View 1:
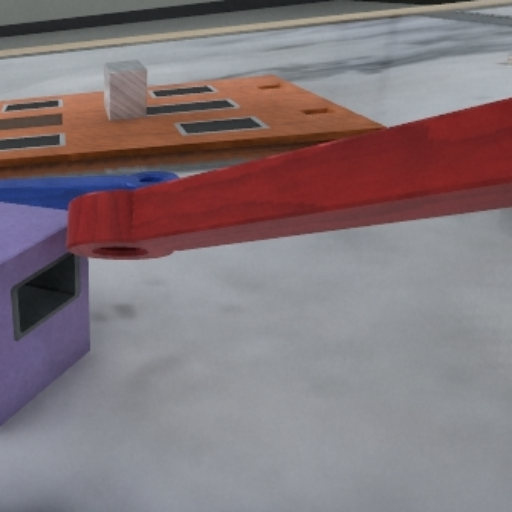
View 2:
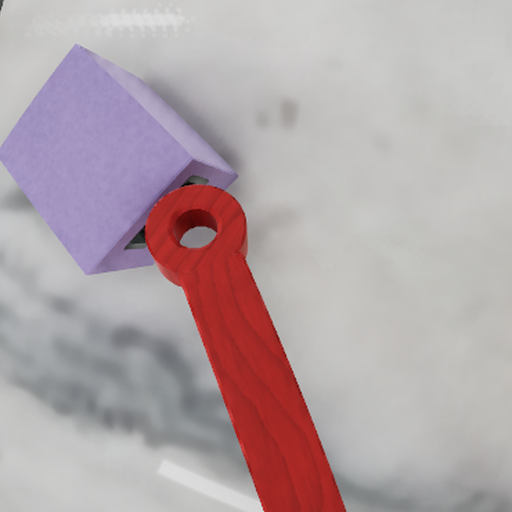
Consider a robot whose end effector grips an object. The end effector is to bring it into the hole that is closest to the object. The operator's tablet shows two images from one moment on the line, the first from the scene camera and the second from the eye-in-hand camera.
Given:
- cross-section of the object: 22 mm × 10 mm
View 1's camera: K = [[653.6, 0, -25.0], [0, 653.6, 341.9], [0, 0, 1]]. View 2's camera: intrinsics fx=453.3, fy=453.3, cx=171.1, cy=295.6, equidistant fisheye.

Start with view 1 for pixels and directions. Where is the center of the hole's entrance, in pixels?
[48, 292]
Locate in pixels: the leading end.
[84, 234]
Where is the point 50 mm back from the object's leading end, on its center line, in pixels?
[307, 193]
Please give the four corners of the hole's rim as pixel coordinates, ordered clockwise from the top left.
[17, 288], [74, 252], [75, 294], [20, 334]
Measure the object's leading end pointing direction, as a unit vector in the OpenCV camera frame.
[-0.56, -0.01, 0.83]
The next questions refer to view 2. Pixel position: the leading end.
[181, 198]
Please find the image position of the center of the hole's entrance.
[166, 214]
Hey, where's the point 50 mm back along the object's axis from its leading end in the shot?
[264, 404]
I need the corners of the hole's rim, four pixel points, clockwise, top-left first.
[187, 181], [203, 185], [148, 242], [129, 243]
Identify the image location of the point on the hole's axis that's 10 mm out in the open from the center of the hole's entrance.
[190, 241]
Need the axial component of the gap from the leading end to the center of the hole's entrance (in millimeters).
4.1 mm
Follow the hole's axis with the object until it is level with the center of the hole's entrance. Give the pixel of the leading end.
[170, 186]
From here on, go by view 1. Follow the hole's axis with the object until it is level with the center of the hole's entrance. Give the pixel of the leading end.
[67, 232]
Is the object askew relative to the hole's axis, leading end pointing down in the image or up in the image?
Down
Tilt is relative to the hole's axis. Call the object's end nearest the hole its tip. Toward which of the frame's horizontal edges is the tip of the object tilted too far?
Toward the bottom edge
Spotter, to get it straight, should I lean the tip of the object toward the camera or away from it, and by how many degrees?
Toward the camera, 19.1°
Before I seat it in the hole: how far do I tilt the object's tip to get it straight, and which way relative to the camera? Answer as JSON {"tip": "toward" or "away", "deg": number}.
{"tip": "toward", "deg": 19.1}
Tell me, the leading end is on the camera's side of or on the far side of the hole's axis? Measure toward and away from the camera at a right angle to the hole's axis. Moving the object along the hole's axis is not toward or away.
Far side
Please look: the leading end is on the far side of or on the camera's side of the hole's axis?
Far side
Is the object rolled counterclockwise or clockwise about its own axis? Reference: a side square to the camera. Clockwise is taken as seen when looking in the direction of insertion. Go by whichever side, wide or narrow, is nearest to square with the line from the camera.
Clockwise
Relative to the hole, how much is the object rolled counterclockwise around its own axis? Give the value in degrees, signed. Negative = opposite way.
-26.8
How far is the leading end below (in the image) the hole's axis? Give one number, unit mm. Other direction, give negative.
-13.8
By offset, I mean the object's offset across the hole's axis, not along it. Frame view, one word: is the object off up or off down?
up
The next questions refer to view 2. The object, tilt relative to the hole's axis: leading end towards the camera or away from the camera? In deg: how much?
Away, 15.4 deg
